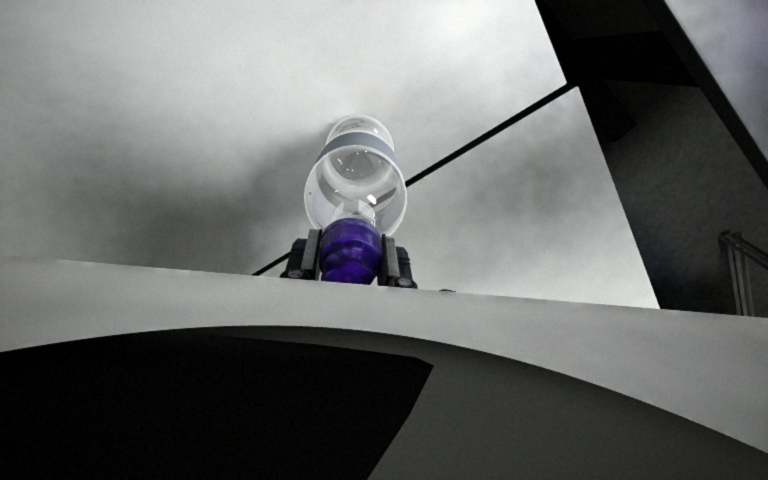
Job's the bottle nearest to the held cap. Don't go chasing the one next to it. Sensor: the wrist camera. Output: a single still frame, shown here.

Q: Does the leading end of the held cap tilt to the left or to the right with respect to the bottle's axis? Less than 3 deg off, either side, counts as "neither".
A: neither
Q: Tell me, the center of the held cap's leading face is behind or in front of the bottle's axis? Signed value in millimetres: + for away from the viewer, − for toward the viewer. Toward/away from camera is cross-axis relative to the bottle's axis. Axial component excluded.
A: -4.4
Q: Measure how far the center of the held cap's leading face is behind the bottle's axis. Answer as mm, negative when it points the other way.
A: -4.4
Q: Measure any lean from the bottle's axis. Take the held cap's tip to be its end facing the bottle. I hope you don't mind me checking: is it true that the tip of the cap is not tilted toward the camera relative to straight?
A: No
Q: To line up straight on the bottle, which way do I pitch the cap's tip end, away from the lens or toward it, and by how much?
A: Away from the lens, 12°
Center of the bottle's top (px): (352, 231)
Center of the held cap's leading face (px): (351, 243)
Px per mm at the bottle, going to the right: 1.7
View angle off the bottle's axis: 24 deg
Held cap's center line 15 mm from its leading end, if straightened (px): (350, 257)
